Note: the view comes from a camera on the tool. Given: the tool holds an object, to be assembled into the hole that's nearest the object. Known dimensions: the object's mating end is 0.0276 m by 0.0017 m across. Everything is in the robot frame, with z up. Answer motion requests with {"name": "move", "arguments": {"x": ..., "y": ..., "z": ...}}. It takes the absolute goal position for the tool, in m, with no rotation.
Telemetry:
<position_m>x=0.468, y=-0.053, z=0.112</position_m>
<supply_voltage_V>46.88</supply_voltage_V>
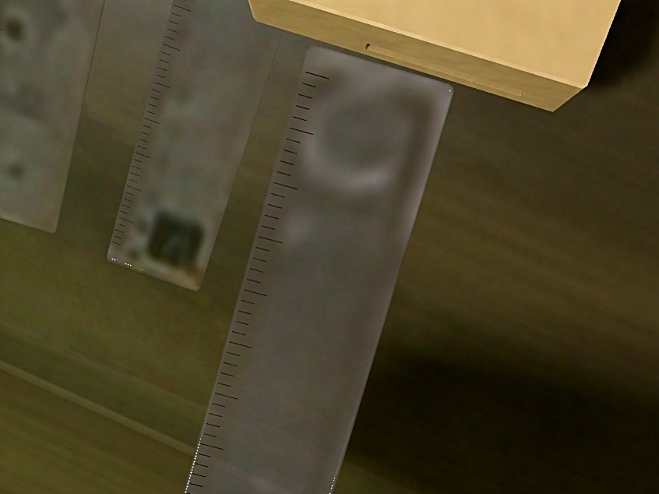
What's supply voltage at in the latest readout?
46.88 V
